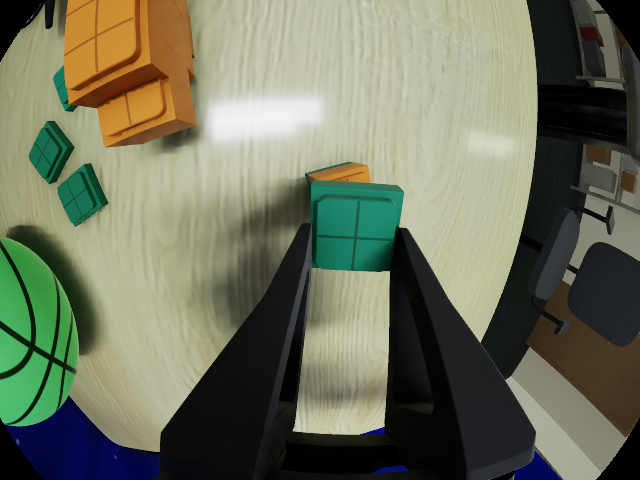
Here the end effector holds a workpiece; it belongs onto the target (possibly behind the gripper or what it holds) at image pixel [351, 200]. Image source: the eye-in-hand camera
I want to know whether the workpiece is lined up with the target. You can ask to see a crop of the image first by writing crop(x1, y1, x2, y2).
crop(190, 110, 430, 350)
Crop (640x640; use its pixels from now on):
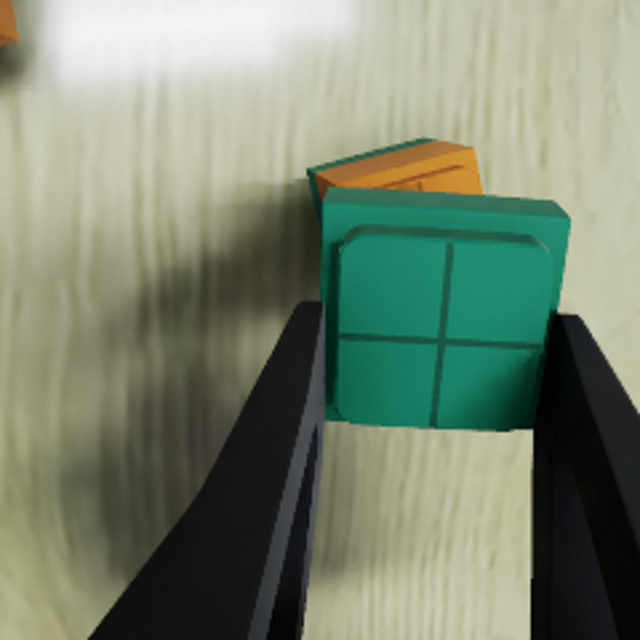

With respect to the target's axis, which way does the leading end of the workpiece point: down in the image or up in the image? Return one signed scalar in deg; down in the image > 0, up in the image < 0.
-4

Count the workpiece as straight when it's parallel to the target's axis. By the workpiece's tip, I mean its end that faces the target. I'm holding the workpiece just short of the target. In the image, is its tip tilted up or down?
Up

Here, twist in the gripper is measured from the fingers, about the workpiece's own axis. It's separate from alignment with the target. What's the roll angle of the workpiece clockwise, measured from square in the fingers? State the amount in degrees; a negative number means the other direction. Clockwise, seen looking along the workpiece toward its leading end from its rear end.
0

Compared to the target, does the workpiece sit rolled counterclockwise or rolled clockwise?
Clockwise

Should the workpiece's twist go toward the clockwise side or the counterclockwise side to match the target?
counterclockwise

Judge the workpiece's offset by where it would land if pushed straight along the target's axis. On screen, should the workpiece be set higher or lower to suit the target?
lower

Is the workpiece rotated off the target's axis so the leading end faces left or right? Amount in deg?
19° right

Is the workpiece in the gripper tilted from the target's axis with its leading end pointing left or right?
Right

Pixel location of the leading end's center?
(435,299)

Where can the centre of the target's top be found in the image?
(430,241)

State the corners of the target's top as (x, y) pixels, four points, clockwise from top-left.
(355,196), (477,163), (496,282), (383,319)

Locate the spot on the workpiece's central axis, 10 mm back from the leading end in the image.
(439,327)

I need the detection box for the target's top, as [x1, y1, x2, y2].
[355, 163, 496, 319]

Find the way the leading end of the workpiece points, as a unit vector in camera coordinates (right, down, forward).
[0.06, -0.44, 0.90]

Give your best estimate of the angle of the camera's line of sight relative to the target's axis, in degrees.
26

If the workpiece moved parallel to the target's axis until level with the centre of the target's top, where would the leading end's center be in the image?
(356,237)
